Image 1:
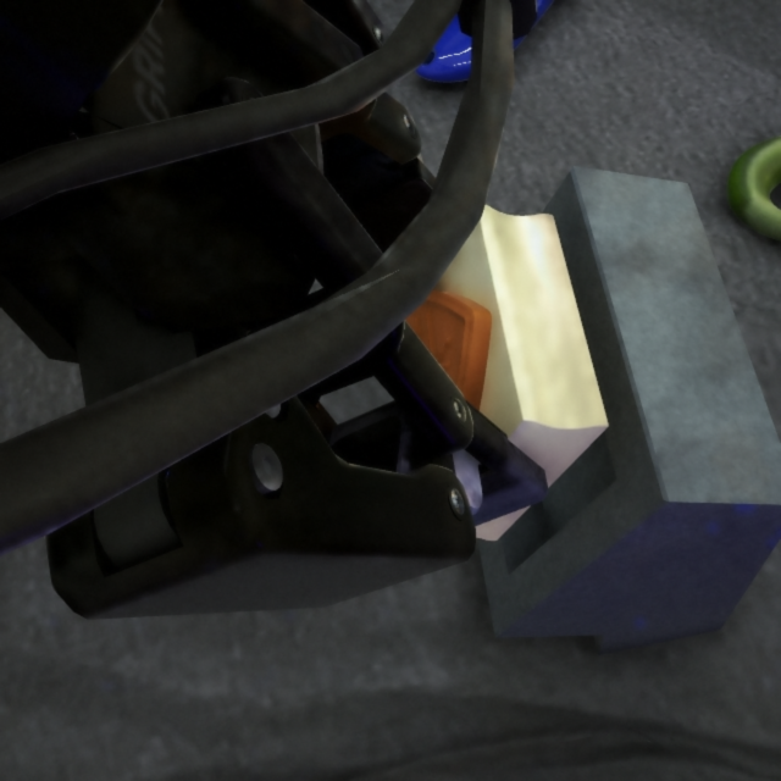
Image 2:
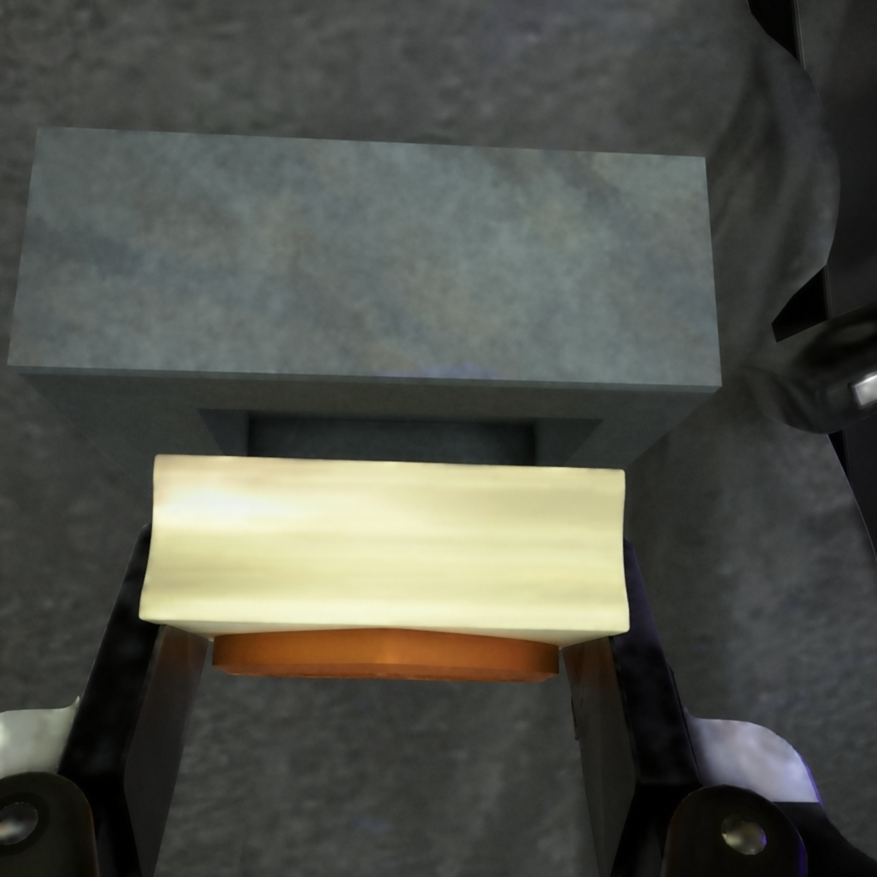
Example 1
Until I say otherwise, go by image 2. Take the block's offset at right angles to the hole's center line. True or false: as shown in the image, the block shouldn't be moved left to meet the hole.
True
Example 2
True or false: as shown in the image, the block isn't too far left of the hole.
False
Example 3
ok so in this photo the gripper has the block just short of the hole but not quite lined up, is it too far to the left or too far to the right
too far to the left
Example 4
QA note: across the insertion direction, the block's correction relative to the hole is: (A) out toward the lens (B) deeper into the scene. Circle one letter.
B
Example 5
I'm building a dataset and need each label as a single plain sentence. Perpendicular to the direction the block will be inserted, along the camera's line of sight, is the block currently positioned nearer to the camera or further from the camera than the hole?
It is positioned nearer to the camera.
